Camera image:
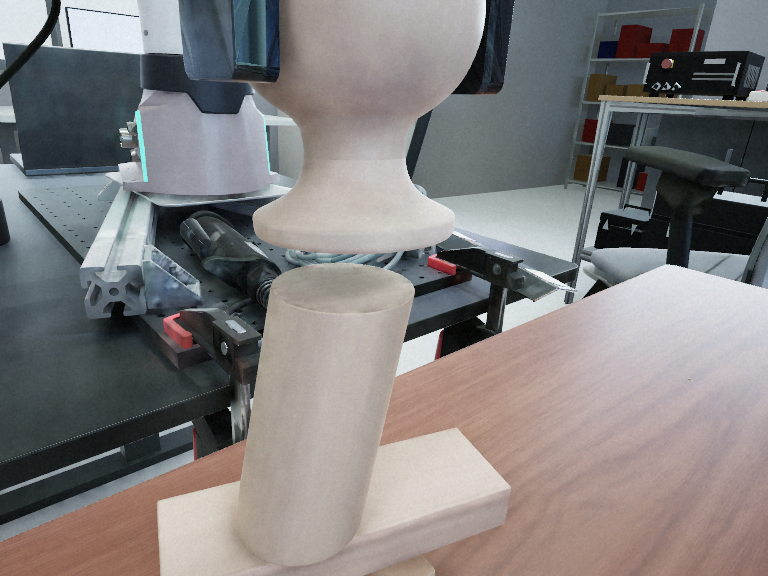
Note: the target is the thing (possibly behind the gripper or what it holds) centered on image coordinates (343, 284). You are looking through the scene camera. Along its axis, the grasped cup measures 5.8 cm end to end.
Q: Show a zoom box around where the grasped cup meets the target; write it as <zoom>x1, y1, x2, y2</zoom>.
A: <zoom>120, 10, 570, 460</zoom>
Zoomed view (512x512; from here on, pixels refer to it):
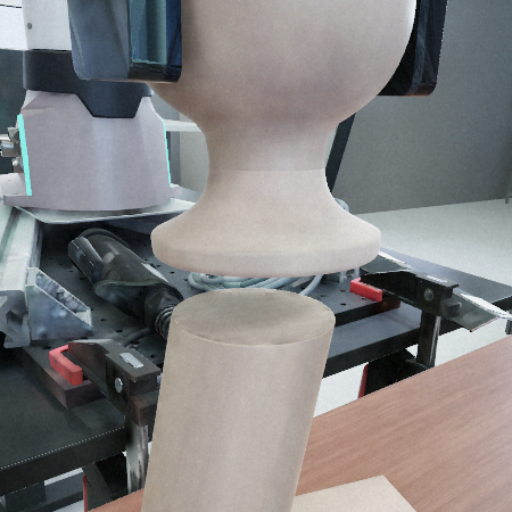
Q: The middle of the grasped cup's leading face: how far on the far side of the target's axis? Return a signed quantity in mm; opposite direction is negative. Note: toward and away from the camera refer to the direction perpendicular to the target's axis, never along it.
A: -0.5
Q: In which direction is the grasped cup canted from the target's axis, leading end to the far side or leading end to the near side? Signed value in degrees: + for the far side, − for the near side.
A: -3
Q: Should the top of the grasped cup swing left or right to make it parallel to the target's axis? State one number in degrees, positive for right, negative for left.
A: 2
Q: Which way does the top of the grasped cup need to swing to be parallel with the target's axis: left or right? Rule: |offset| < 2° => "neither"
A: right
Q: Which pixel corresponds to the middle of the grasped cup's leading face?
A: (267,252)
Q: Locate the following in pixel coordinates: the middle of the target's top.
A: (254,312)
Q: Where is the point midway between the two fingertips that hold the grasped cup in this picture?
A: (270,102)
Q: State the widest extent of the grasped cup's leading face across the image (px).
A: 226 px
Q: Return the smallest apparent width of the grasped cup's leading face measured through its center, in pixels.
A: 47 px
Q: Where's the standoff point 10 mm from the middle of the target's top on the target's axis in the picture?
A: (255,262)
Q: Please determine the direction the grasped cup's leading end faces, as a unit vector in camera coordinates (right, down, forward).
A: [-0.01, 0.95, 0.31]
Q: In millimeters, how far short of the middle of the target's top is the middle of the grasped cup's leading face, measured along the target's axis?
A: 12.1 mm
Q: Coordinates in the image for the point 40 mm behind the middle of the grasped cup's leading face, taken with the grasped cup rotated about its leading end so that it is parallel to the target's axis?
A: (276,10)
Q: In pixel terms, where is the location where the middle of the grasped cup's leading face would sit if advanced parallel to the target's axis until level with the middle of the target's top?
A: (265,313)
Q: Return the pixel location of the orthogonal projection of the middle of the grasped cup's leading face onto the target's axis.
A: (255,251)
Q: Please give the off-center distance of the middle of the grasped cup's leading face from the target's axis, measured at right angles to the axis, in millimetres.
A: 2.2 mm
